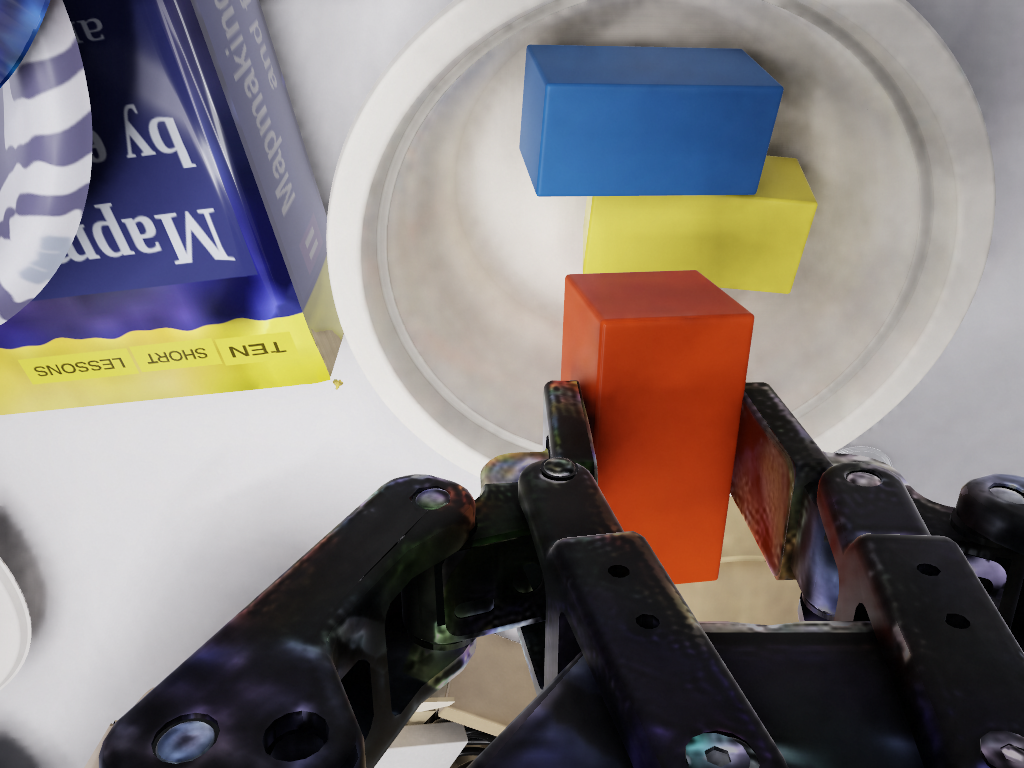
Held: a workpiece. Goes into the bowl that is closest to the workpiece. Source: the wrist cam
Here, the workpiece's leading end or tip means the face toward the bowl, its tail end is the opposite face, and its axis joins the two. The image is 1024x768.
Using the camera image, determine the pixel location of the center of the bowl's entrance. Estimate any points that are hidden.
[651, 282]
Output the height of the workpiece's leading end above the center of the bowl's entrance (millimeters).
31.4 mm
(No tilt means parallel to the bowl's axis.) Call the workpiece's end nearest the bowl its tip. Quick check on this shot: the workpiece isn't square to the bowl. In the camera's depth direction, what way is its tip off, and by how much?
Away from the camera, 11°
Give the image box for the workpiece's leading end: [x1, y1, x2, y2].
[553, 268, 697, 516]
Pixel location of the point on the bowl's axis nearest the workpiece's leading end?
[666, 359]
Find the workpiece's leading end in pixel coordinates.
[622, 399]
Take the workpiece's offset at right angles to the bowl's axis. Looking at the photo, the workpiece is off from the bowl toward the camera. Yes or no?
No
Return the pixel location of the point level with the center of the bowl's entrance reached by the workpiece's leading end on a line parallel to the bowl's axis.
[612, 320]
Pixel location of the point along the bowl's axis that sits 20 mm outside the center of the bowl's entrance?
[661, 329]
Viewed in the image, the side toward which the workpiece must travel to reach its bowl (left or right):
Right
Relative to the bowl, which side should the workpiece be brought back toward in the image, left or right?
Right
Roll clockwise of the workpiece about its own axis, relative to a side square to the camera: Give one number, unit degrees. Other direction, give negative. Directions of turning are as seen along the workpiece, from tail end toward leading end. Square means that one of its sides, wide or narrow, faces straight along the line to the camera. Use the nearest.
34
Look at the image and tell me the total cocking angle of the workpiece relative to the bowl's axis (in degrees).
18°
